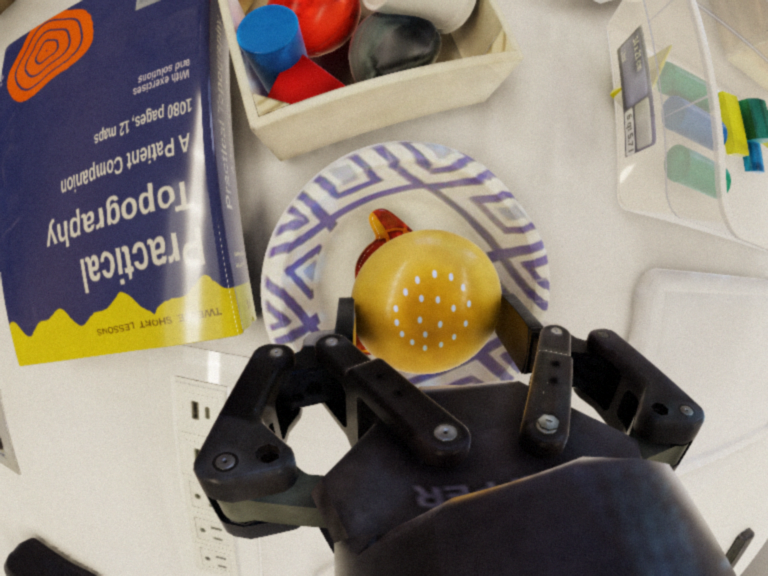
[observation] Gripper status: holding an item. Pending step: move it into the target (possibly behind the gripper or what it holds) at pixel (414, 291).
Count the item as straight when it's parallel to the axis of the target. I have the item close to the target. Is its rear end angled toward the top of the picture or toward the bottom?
Bottom
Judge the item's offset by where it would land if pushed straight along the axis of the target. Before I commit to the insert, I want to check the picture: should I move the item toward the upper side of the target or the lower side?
Move it toward the upper side in the picture.
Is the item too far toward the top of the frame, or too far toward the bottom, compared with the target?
Too far toward the bottom
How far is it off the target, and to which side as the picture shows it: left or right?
4.9 mm to the right
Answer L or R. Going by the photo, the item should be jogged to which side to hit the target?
L
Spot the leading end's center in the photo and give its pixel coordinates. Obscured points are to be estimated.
[427, 304]
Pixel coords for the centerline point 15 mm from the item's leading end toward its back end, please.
[433, 317]
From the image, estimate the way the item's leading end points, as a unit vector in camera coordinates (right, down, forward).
[-0.07, -0.33, 0.94]
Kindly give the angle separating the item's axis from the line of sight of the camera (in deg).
24°
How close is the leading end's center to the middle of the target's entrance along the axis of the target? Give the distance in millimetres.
Can't tell exactly from nearly end-on: about 0 to 12 mm. A look from the side would help.
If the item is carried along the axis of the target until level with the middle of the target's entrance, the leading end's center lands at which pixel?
[424, 302]
